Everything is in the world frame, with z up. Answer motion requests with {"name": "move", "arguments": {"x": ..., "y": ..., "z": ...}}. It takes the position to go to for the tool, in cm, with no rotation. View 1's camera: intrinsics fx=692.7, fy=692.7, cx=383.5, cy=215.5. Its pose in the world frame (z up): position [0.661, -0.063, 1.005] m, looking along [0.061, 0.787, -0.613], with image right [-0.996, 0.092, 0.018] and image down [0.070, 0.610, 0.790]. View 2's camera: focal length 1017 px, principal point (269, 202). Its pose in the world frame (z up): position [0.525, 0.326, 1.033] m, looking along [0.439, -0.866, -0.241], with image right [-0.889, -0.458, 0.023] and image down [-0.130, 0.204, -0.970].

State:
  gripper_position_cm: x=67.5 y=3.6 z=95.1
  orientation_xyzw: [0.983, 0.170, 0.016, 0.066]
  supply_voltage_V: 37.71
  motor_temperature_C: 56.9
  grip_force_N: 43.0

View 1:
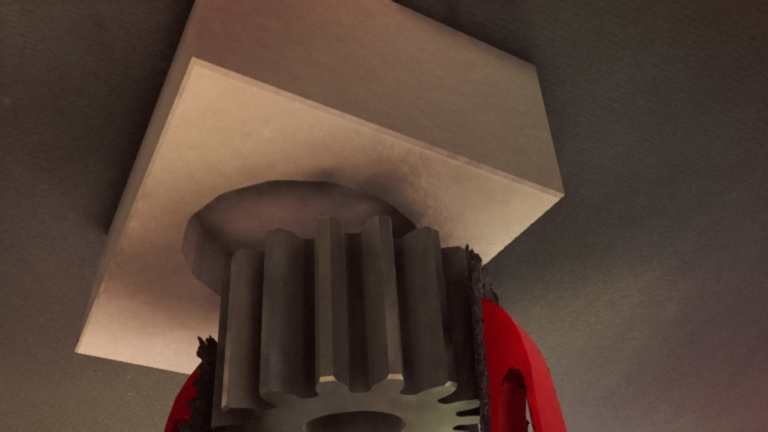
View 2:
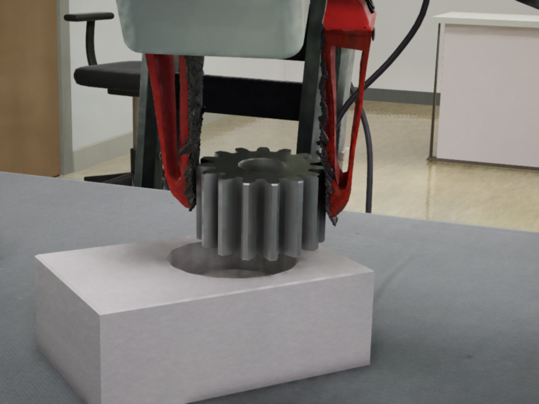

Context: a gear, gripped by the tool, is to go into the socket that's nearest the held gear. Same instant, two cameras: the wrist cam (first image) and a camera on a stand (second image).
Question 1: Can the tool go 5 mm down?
{"name": "move", "arguments": {"x": 67.5, "y": 3.6, "z": 94.6}}
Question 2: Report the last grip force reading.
43.0 N
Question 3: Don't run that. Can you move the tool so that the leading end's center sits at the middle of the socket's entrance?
{"name": "move", "arguments": {"x": 68.4, "y": 3.9, "z": 94.3}}
